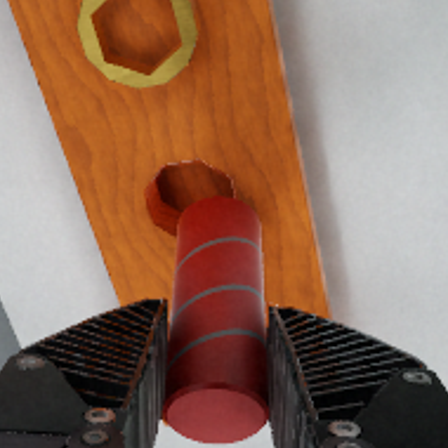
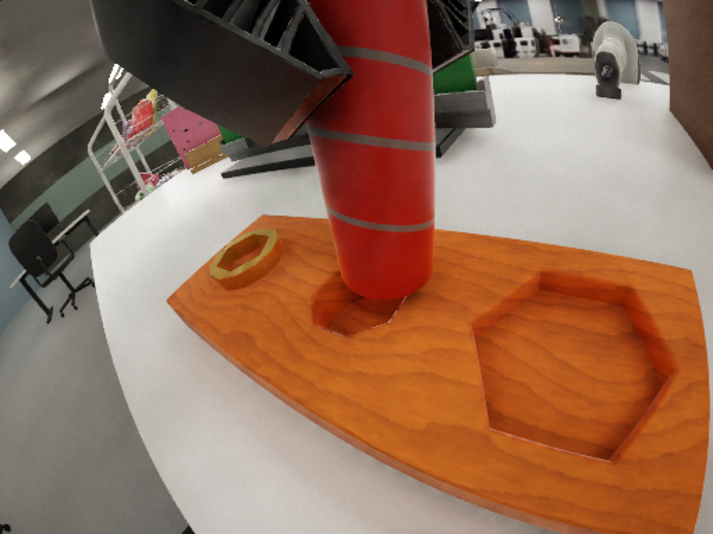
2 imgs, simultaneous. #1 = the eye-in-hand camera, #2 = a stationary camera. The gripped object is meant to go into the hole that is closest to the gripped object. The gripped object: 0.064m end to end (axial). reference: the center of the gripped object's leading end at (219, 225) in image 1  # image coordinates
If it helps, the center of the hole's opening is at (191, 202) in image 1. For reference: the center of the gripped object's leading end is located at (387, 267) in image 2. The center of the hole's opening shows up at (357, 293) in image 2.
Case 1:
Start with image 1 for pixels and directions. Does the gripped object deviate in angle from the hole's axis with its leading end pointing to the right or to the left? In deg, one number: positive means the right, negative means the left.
-5
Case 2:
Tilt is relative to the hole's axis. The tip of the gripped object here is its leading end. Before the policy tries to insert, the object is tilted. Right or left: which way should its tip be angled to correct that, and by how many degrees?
Right, 5 degrees
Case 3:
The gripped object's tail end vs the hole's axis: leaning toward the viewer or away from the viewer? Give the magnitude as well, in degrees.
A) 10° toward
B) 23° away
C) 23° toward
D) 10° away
D
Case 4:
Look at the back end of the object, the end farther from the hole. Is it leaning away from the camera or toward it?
Away
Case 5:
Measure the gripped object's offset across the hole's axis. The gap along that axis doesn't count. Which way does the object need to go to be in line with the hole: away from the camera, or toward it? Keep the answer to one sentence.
It needs to go toward the camera.
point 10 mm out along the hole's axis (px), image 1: (187, 220)
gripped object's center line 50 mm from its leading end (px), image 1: (216, 366)
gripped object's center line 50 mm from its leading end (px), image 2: (362, 62)
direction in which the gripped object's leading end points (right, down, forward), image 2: [0.14, 0.72, 0.68]
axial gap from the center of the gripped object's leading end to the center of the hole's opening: 4.6 mm
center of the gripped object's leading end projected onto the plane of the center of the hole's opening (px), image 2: (391, 279)
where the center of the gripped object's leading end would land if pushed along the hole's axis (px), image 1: (220, 217)
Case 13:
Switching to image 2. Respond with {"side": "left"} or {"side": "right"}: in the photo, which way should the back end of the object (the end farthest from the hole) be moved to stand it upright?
{"side": "left"}
